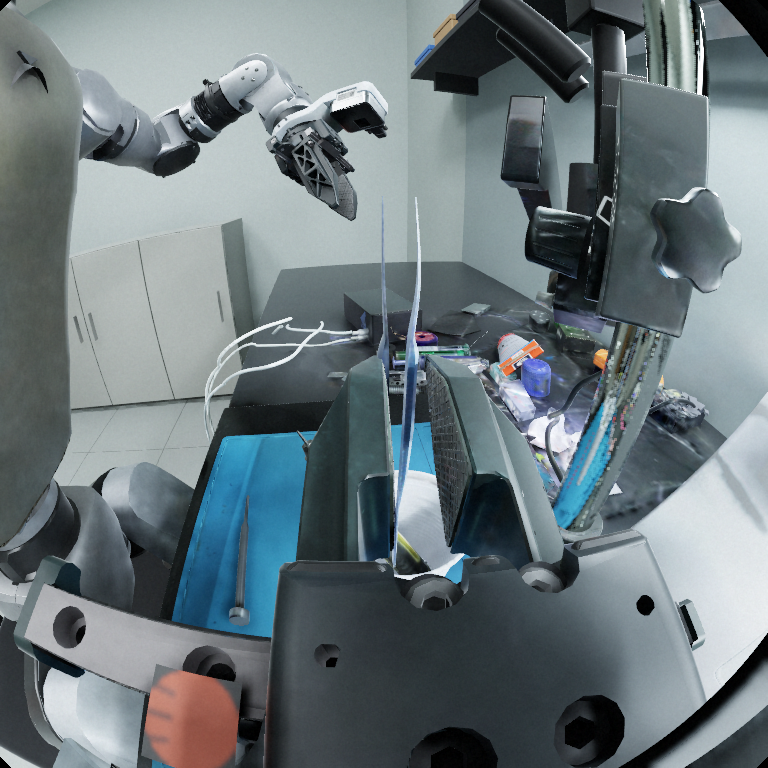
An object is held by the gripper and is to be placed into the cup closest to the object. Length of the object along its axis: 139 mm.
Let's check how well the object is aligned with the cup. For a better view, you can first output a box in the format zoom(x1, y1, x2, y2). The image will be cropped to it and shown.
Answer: zoom(250, 438, 580, 768)
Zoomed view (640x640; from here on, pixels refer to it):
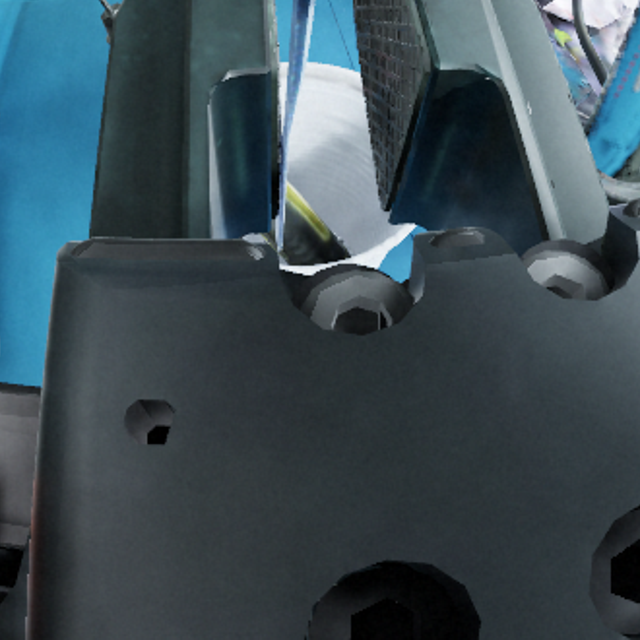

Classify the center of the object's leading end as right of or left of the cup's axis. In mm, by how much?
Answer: Left, 4 mm

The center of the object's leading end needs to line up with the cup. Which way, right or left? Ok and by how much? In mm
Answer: Right, 4 mm

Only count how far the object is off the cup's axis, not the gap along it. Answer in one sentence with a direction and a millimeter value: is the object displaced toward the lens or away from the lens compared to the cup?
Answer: It is displaced 27 mm toward the lens.

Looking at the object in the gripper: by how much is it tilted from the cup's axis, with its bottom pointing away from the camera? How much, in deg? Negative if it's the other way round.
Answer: -1
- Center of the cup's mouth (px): (298, 153)
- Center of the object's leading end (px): (279, 237)
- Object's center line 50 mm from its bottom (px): (285, 80)
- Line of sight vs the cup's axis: 40 deg
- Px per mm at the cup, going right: 4.0
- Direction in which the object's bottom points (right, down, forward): [0.00, 0.88, 0.48]
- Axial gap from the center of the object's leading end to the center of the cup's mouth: 2 mm
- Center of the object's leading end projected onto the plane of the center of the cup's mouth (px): (279, 241)
